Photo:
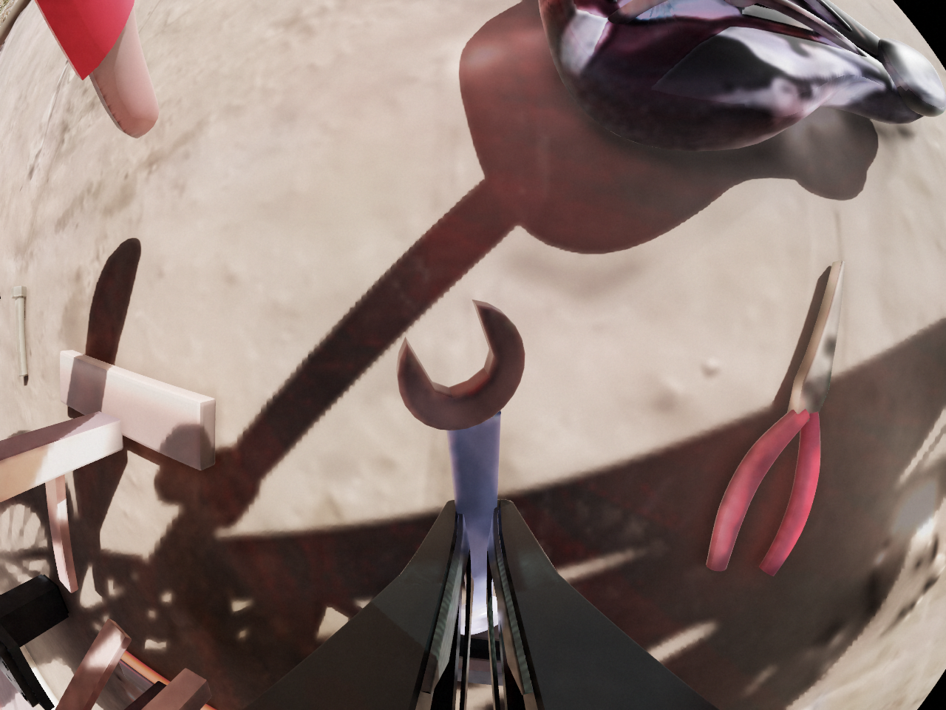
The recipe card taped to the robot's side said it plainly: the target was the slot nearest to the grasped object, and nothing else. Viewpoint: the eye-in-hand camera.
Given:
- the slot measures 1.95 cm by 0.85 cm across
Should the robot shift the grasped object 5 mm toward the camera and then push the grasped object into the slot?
No. Turn the grasped object 29° clockwise, as seen from its rear end. Then make that move, and slide it straight in.
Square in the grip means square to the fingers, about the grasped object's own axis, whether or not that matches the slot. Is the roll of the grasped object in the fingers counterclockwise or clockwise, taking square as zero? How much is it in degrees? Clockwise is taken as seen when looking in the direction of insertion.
counterclockwise, 21°
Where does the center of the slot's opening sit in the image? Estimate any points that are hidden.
(480, 648)
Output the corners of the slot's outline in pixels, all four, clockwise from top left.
(457, 636), (506, 641), (503, 660), (453, 655)
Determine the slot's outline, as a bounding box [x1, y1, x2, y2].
[453, 636, 506, 660]
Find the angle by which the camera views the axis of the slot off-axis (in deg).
17°
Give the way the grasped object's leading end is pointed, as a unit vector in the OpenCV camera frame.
[0.03, 0.83, 0.55]
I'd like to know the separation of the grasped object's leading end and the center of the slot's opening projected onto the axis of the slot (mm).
18 mm
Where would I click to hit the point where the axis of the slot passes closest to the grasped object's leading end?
(479, 635)
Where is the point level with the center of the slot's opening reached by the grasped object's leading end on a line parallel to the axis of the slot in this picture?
(480, 638)
